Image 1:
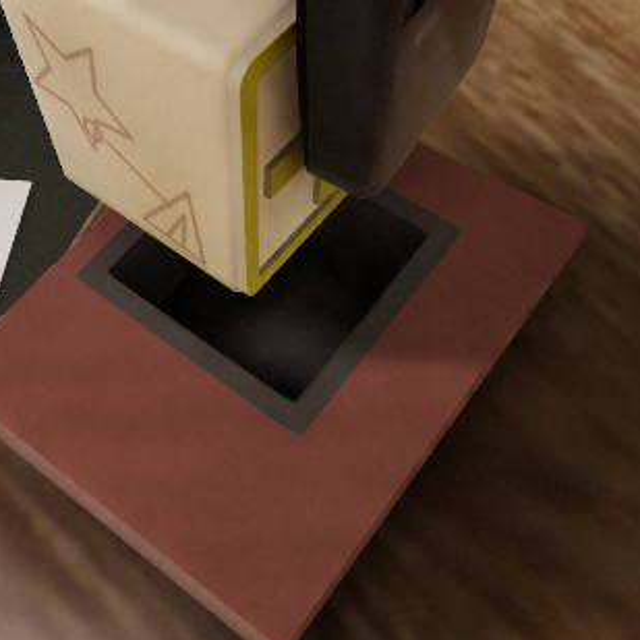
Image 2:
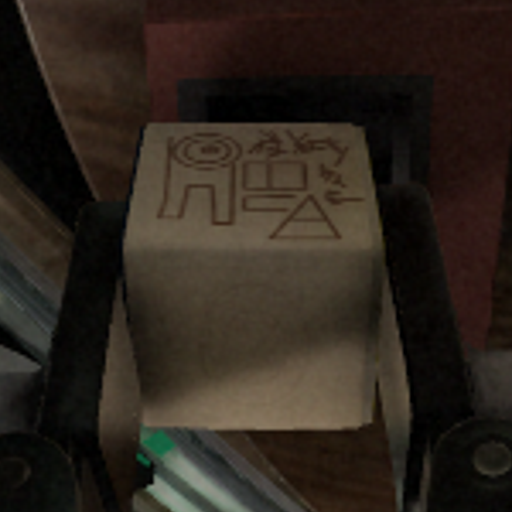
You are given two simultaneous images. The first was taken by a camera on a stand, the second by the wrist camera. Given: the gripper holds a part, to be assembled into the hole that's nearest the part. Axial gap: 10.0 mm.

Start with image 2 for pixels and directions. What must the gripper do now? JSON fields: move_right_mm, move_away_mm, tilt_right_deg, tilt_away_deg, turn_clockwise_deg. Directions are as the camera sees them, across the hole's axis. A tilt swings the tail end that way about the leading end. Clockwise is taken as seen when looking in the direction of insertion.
{"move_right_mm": 8.2, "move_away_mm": 2.5, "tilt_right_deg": 0, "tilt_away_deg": 1, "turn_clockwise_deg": -1}
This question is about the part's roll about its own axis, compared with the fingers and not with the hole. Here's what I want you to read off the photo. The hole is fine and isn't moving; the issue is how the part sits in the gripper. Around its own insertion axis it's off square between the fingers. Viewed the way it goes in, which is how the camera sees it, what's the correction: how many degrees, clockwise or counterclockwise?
2.1 degrees counterclockwise
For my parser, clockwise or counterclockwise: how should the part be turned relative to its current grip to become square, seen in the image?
counterclockwise
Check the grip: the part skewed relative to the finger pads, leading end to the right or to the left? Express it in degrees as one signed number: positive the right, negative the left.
-0.6
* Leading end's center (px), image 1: (225, 161)
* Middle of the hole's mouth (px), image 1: (266, 253)
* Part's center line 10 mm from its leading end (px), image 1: (223, 93)
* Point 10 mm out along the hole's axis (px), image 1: (268, 202)
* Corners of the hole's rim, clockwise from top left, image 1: (243, 131), (433, 230), (294, 403), (102, 276)
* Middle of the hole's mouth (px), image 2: (307, 183)
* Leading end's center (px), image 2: (254, 209)
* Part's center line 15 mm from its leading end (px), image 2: (254, 270)
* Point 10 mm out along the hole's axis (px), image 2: (310, 220)
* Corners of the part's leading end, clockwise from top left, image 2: (142, 120), (362, 115), (355, 289), (156, 293)
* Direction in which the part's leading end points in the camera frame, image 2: [0.03, -0.44, 0.90]
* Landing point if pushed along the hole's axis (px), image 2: (253, 173)
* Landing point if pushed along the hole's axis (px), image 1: (228, 214)
